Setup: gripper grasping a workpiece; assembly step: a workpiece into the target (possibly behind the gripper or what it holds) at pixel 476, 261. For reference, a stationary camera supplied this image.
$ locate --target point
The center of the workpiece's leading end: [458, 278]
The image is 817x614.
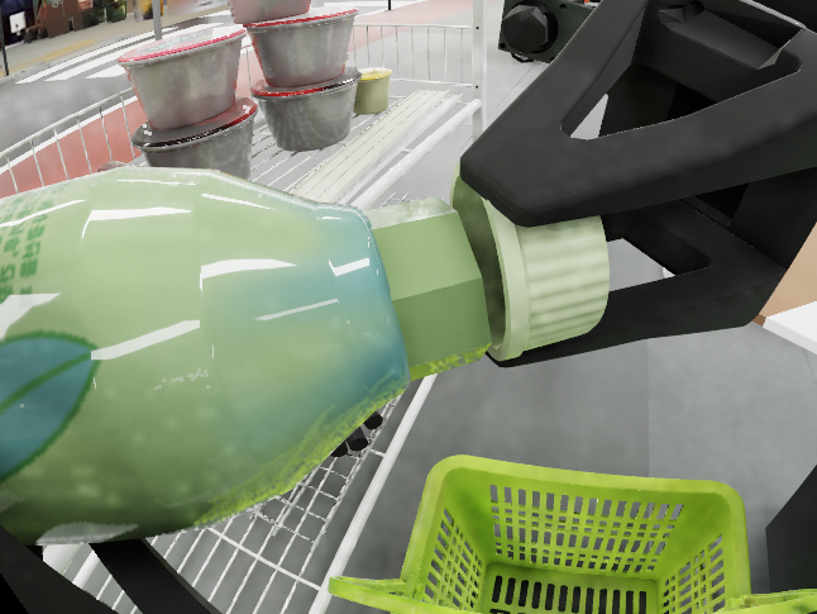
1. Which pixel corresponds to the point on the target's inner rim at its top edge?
[458, 174]
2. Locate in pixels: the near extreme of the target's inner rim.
[499, 255]
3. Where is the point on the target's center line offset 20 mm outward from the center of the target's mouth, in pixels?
[351, 285]
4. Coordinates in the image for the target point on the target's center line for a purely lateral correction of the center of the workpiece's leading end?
[456, 265]
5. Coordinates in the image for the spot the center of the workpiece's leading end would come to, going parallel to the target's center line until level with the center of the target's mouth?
[477, 274]
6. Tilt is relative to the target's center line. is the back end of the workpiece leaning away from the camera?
no
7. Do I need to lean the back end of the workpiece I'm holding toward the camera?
No.
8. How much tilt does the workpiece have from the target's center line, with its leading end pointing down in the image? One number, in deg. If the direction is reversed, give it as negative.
-3
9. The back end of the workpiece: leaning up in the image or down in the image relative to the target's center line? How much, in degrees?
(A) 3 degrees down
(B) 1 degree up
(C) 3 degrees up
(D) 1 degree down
A
